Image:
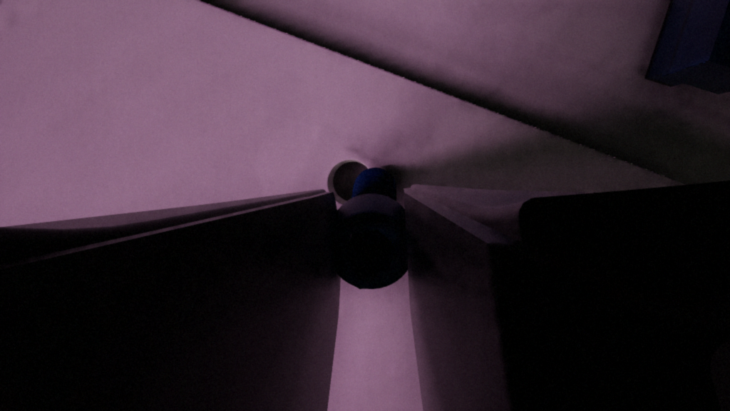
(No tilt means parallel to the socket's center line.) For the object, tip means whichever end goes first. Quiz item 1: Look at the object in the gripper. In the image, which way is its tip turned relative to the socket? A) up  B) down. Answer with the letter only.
A
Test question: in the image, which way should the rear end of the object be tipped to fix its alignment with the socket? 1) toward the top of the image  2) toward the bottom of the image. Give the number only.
1
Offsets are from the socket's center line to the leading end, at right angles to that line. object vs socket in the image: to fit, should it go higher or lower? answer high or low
high
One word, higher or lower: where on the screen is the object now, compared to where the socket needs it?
lower
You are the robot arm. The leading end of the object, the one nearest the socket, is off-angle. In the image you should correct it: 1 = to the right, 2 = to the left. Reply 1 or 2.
2
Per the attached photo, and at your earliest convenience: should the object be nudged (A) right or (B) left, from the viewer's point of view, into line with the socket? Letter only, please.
B
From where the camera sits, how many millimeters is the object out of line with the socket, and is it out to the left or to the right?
4.7 mm, to the right
